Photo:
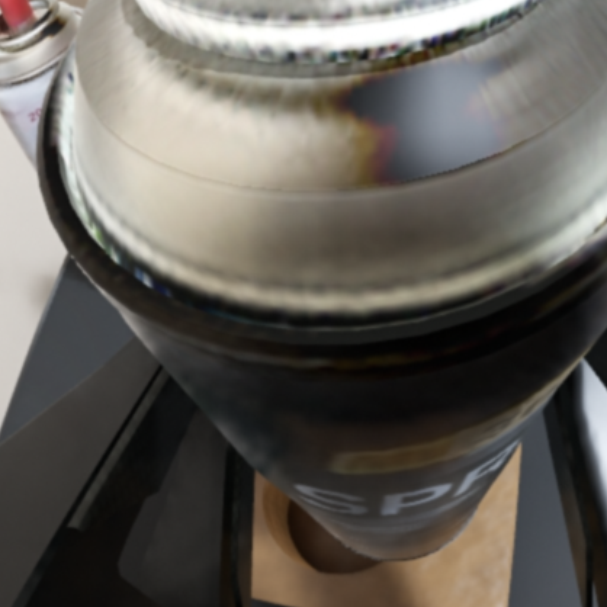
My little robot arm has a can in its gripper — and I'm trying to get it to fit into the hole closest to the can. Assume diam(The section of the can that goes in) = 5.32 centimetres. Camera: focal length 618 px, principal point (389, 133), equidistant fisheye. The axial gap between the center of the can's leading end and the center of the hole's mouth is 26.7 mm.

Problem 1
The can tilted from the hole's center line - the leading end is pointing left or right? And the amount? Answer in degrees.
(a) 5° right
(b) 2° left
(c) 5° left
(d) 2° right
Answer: c

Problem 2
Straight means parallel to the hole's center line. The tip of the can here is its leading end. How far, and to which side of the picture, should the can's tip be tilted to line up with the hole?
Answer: 5° to the right

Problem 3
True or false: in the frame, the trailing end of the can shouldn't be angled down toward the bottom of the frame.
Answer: True

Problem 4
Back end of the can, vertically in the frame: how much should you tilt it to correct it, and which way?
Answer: 3°, up

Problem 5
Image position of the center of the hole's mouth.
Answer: (338, 498)

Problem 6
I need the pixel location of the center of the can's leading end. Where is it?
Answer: (396, 476)

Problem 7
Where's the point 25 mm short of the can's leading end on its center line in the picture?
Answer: (394, 459)

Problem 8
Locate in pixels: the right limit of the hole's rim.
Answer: (419, 496)

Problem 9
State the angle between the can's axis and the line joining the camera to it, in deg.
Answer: 11

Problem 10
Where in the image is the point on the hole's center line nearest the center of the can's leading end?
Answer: (322, 480)

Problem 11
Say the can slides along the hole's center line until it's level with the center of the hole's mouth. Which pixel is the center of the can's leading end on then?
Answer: (404, 494)
